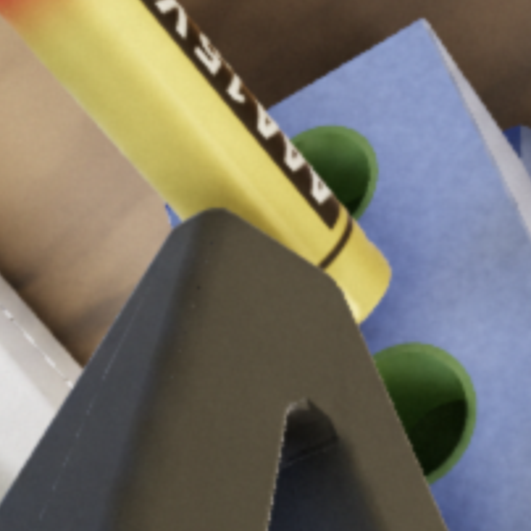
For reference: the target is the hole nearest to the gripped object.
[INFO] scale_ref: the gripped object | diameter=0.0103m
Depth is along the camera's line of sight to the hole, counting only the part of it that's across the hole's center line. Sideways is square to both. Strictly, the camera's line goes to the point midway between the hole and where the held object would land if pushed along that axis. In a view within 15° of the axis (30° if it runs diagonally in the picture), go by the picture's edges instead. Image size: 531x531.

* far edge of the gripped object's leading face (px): (323, 298)

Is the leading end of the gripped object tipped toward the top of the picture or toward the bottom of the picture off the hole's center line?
down

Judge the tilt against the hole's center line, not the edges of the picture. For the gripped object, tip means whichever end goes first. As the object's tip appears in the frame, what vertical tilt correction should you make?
Tip tilted up
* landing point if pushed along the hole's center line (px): (388, 348)
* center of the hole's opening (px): (402, 416)
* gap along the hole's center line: 8.3 mm
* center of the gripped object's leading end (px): (347, 312)

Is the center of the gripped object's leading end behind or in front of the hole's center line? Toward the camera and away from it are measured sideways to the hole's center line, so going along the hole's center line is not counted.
behind

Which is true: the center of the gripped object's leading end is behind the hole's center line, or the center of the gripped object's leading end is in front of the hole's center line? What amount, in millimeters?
behind, 5.4 mm
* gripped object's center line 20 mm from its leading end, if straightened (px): (225, 202)

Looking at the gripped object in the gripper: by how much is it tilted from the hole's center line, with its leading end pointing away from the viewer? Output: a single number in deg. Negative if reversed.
-29
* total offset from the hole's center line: 6.5 mm
